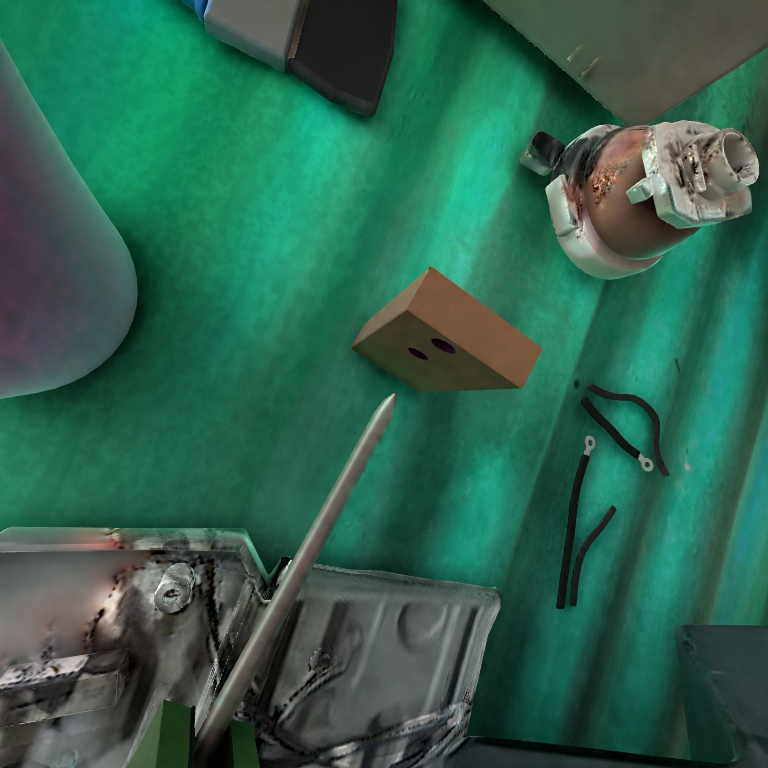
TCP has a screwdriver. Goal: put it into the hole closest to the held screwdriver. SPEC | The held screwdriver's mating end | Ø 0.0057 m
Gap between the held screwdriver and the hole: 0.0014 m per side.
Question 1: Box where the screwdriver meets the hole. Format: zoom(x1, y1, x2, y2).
zoom(310, 300, 520, 510)
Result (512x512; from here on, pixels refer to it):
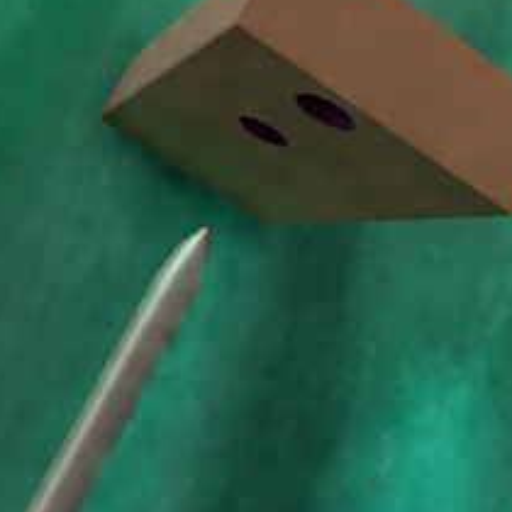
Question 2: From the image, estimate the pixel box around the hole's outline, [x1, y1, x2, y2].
[296, 94, 353, 129]
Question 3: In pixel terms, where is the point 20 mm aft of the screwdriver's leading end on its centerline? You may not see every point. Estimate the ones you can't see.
(130, 368)
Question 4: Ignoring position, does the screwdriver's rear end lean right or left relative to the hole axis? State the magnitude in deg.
1° right
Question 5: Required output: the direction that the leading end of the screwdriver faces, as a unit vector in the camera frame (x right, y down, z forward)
[0.47, -0.84, 0.27]
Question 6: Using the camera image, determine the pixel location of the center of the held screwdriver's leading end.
(206, 229)
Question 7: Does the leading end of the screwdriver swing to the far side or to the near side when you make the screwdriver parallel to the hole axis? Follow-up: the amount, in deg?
5° to the near side
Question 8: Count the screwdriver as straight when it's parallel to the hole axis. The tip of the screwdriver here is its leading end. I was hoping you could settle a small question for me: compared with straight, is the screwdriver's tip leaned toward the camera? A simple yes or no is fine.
No
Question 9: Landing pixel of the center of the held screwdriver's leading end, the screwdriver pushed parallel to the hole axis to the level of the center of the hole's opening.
(286, 86)
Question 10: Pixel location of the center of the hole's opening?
(324, 112)
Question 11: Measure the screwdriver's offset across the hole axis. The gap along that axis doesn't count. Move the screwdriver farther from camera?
Yes
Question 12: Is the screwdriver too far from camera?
No
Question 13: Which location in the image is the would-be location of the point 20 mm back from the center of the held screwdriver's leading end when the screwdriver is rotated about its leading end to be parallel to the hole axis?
(128, 367)
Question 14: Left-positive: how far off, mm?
6.1 mm
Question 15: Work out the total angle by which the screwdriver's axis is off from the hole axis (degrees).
5
